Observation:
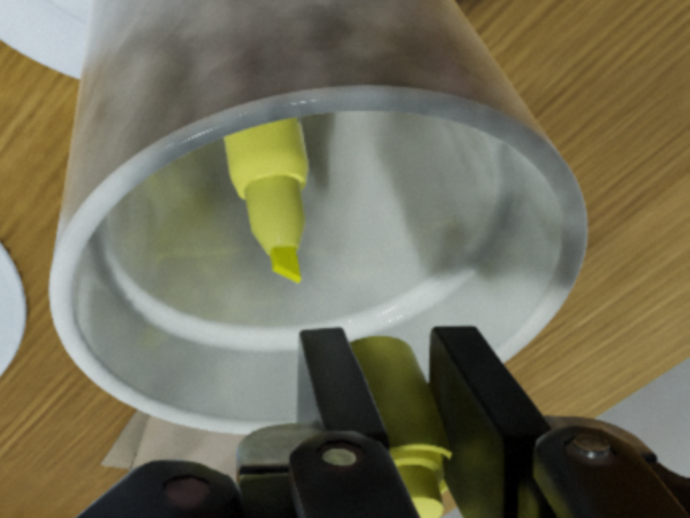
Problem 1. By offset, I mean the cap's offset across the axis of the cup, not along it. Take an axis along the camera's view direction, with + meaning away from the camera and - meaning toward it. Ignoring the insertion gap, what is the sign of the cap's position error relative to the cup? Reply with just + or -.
+
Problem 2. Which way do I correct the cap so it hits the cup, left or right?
left
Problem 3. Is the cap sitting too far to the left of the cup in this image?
No
